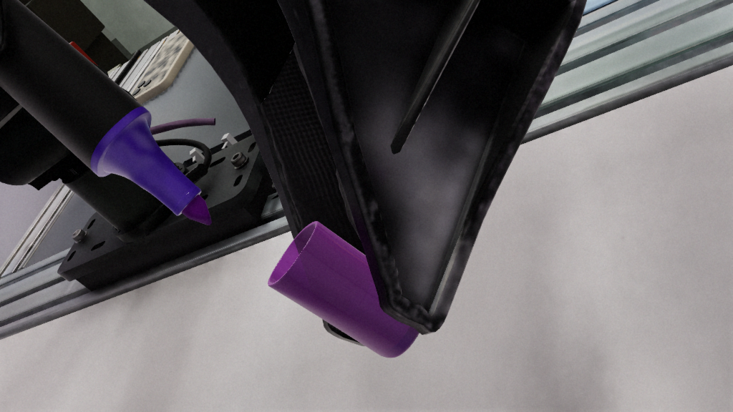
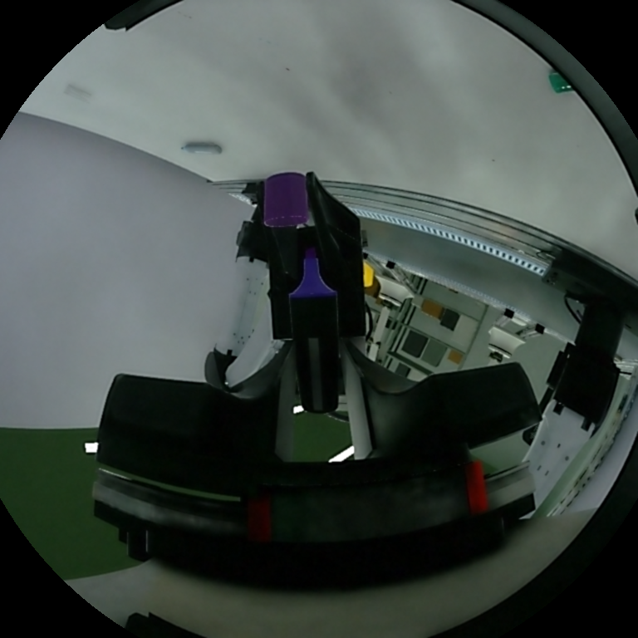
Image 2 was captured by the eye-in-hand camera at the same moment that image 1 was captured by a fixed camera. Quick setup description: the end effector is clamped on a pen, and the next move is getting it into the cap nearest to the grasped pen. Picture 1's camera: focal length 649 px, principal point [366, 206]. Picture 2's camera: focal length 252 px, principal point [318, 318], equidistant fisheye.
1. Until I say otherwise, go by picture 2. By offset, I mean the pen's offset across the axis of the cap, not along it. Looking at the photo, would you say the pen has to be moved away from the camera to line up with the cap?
Yes

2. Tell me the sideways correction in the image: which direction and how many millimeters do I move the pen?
Left, 13.4 mm

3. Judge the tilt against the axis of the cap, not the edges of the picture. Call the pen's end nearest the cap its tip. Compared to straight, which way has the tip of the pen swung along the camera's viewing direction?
Toward the camera

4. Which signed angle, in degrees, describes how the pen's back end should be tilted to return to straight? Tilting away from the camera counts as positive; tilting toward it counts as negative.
-8°
